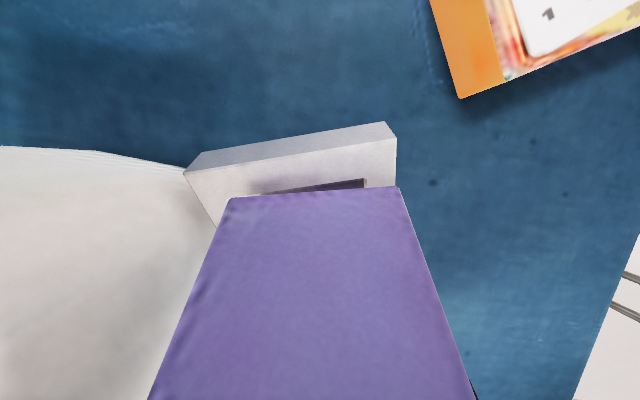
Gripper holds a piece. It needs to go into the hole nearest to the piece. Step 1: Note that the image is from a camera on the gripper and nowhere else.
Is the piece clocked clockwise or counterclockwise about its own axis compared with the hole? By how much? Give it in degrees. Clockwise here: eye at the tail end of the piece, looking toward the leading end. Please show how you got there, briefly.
Across its leading end, its midline runs from (254, 244) to (388, 238)
Matched to the hole, that would run from (256, 248) to (388, 234)
So it's rolled about 5° clockwise
Answer: Clockwise, 5°
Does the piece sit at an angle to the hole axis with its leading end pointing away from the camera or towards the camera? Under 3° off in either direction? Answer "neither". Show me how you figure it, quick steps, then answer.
If it were straight, the piece would be seen about 47° from end-on
It's seen about 54° from end-on
Its tail end leans 54 - 47 = 7° away from the camera, so its leading end points towards the camera
Answer: Towards
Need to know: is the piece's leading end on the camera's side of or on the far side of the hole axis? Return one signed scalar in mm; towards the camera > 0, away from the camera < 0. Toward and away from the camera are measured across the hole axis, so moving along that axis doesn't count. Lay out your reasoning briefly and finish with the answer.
Leading end at (320, 241), hole at (308, 240)
Gap along the axis ≈ 10.5 mm
Pushed straight in, it lands at (319, 227)
Its miss has a component of 12.8 px towards the camera
Scale that way ≈ 1.25 px/mm
Offset = 12.8 / 1.25 = 10.2 mm
Answer: 10.2
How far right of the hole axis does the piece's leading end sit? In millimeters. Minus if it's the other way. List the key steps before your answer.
Leading end at (320, 241), hole at (308, 240)
Gap along the axis ≈ 10.5 mm
Pushed straight in, it lands at (319, 227)
Its miss has a component of 11.3 px right
Scale that way ≈ 1.75 px/mm
Offset = 11.3 / 1.75 = 6.5 mm
Answer: 6.5
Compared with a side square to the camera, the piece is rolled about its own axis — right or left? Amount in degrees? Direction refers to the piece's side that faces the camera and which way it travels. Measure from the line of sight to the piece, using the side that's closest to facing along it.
Left, 5°
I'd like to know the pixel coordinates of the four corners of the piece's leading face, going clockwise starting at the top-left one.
(230, 194), (398, 183), (381, 273), (270, 278)
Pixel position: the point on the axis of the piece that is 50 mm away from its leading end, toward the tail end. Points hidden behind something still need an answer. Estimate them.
(320, 355)
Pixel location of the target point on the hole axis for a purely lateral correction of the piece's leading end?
(307, 254)
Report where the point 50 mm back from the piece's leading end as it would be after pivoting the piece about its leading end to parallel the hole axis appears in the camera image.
(322, 349)
